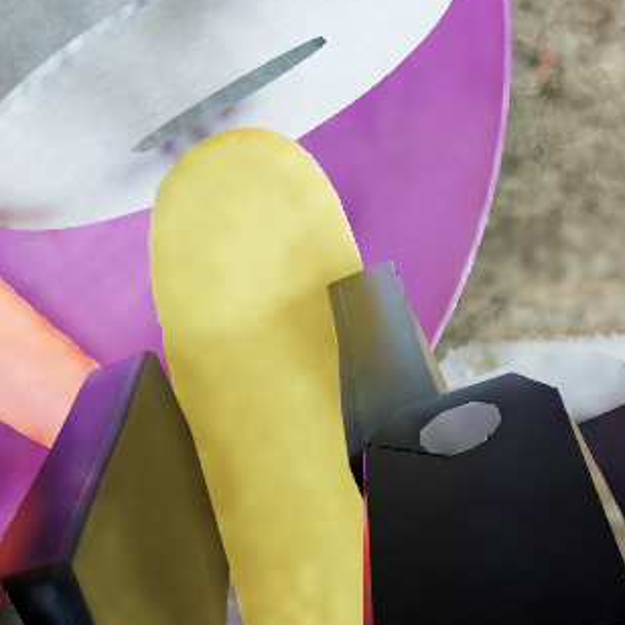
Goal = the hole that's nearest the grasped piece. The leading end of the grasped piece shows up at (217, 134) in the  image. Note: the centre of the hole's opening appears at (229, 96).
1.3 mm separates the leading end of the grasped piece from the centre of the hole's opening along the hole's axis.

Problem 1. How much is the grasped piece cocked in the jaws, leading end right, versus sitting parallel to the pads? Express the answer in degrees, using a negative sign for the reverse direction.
2.8
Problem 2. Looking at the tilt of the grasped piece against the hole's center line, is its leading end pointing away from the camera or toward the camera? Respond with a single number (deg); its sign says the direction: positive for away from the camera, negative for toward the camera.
1.5
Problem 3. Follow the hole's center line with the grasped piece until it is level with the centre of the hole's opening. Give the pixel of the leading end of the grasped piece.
(212, 124)
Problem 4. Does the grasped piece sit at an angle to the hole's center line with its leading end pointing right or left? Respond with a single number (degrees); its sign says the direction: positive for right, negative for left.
10.6
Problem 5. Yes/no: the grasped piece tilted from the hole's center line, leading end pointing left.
no
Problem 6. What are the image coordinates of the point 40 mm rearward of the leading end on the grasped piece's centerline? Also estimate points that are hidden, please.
(325, 515)
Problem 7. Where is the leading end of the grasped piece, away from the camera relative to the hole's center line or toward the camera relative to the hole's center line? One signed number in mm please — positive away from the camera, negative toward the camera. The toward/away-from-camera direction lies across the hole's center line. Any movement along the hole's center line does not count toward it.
6
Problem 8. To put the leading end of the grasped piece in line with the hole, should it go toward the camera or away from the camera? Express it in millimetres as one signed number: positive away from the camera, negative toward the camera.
-6
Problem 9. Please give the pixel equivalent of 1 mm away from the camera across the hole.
3.1
